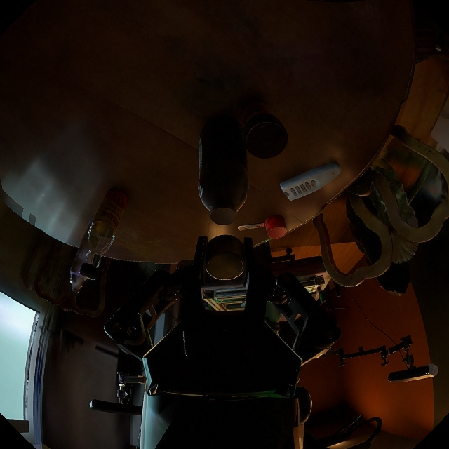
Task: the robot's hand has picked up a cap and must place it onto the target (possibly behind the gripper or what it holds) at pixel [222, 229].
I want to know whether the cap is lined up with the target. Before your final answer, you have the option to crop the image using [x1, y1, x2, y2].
[170, 190, 270, 290]
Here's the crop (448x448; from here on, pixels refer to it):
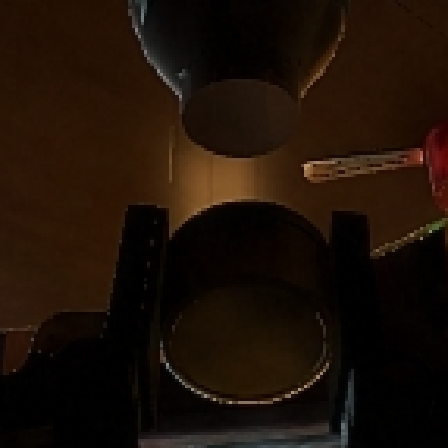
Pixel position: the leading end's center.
(246, 271)
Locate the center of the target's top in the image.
(236, 174)
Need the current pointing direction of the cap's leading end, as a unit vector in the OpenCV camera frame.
[-0.01, -0.54, 0.84]
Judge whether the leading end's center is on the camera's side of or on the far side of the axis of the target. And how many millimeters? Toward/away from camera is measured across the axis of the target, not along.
Far side, 8 mm
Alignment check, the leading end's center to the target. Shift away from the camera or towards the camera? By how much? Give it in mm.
Towards, 8 mm
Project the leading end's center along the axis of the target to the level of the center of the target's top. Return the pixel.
(246, 197)
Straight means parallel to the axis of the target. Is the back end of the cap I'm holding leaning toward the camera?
Yes.
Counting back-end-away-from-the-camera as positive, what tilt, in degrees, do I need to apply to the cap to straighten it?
18 degrees
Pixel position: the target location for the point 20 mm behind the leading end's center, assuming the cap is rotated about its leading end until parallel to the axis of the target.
(247, 365)
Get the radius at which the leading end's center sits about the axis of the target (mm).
8 mm
